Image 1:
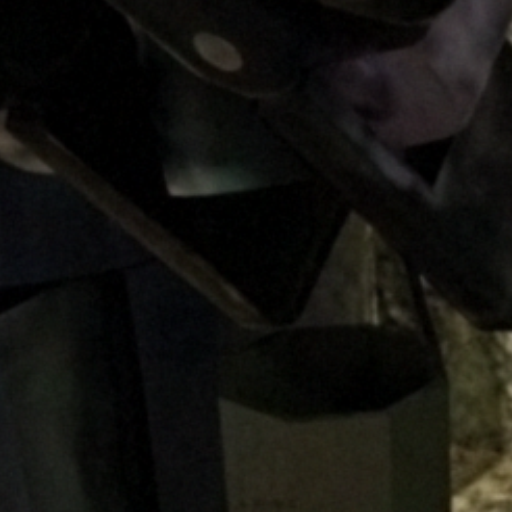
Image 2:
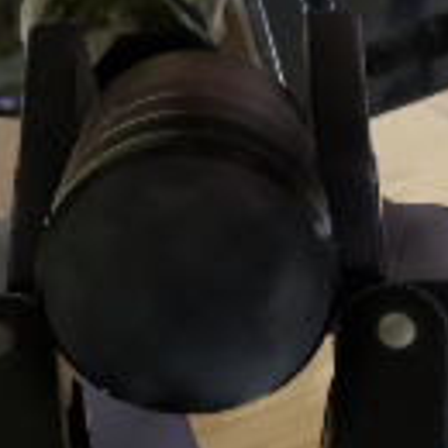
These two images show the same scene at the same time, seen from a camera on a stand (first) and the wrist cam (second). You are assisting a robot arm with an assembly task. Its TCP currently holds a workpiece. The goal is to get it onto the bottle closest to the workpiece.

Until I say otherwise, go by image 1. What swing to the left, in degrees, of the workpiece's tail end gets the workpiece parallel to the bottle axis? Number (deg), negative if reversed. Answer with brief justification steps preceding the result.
Leading end at [321, 160]
10 mm back along its center line: [299, 59]
If it were straight, that would be at [316, 60]
The difference has a component of 17.2 px to the left
At about 10.34 px/mm, that's 17.2 / 10.34 = 1.7 mm
Its tail end leans asin(1.7 / 10) = 10° that way, so its leading end points to the right
So: -10
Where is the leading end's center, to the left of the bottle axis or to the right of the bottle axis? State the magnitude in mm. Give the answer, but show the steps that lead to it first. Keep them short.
Leading end at [321, 160], bottle at [332, 369]
Gap along the axis ≈ 23.0 mm
Pushed straight on, it lands at [333, 369]
Its miss has a component of 0.3 px to the right
Scale that way ≈ 9.46 px/mm
Offset = 0.3 / 9.46 = 0.0 mm
So: 0.0 mm
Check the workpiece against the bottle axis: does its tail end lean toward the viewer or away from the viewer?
Away
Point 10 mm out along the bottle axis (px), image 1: [328, 282]
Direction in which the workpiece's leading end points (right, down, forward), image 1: [0.18, 0.94, 0.30]
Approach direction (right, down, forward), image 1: [-0.01, 0.88, 0.47]
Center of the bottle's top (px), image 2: [160, 107]
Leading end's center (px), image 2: [197, 165]
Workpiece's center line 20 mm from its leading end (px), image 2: [192, 230]
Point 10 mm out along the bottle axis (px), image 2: [175, 130]
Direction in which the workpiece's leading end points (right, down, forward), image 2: [0.01, -0.36, 0.93]
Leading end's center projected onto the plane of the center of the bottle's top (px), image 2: [160, 106]
